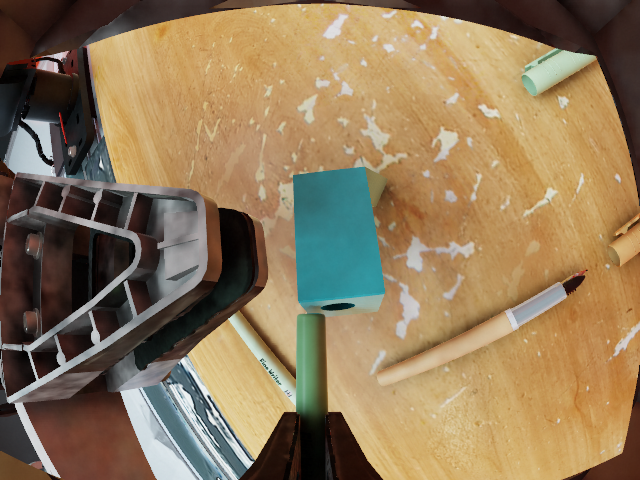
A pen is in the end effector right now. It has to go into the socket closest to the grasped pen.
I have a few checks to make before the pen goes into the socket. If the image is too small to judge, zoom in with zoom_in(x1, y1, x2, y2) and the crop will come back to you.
zoom_in(250, 300, 380, 430)
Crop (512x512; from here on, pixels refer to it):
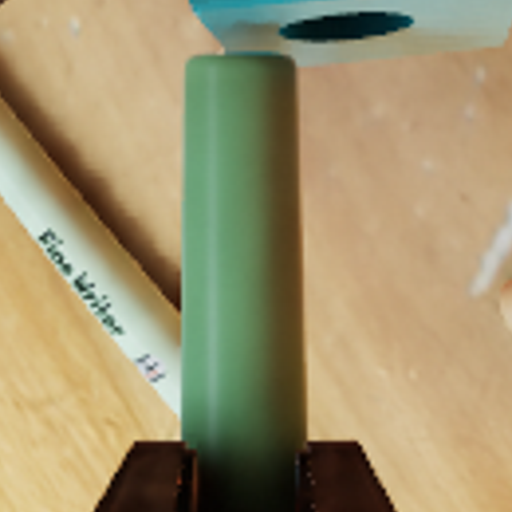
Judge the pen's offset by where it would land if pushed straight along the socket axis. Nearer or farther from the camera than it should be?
nearer
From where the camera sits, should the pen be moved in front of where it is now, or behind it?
behind
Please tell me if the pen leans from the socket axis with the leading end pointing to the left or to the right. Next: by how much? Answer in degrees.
right, 4°
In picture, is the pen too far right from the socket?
No
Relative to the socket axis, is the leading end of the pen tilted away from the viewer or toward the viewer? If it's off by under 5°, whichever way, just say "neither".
toward
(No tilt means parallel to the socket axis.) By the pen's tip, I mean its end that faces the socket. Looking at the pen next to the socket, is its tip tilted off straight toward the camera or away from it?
Its tip is tilted off toward the camera.
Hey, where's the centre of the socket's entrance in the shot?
(345, 27)
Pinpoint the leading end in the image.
(240, 53)
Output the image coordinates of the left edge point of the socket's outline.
(277, 33)
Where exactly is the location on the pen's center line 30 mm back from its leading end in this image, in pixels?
(244, 409)
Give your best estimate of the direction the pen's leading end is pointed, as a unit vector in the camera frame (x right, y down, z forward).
[-0.01, -0.96, 0.27]
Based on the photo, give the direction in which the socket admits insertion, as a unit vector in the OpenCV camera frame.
[-0.07, -0.91, 0.41]
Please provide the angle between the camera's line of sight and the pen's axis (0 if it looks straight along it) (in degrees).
88°
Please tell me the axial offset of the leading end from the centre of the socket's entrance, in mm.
2.1 mm
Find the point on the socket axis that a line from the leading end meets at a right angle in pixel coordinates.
(348, 51)
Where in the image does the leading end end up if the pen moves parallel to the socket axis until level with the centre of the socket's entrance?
(239, 29)
